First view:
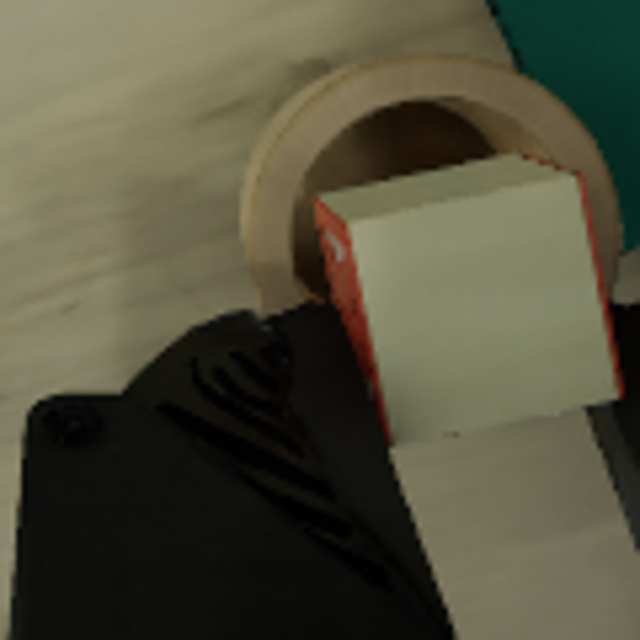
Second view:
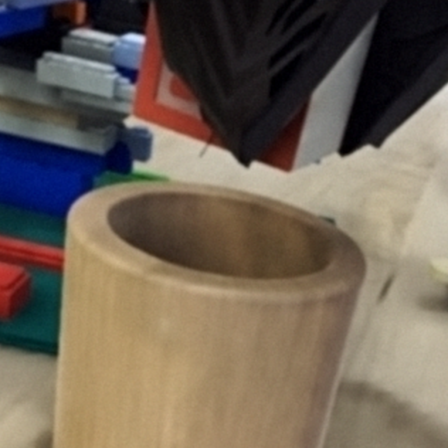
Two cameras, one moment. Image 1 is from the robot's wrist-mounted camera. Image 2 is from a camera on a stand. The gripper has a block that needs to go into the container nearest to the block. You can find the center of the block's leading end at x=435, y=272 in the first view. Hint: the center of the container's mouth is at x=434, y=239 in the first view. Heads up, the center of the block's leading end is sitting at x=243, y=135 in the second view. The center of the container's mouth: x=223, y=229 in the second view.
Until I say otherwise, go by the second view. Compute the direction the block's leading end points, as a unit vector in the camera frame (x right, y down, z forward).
[-0.28, 0.86, 0.43]

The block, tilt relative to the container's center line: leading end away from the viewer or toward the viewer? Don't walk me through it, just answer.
toward

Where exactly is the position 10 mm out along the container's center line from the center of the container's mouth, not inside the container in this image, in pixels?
x=231, y=180

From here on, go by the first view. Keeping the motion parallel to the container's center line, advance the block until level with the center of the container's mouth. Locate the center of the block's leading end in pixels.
x=416, y=256

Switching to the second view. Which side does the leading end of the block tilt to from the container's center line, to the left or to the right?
left

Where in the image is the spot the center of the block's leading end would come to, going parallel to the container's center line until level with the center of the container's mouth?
x=226, y=237

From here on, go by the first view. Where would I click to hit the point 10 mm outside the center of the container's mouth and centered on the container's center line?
x=444, y=246

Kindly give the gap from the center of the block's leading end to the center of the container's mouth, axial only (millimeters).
20 mm

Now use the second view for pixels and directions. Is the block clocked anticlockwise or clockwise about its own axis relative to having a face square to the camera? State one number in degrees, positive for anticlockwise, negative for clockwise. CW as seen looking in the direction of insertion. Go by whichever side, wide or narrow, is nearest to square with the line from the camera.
-19.4

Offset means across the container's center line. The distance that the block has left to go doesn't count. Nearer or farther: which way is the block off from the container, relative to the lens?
Nearer

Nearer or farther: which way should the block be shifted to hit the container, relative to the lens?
Farther
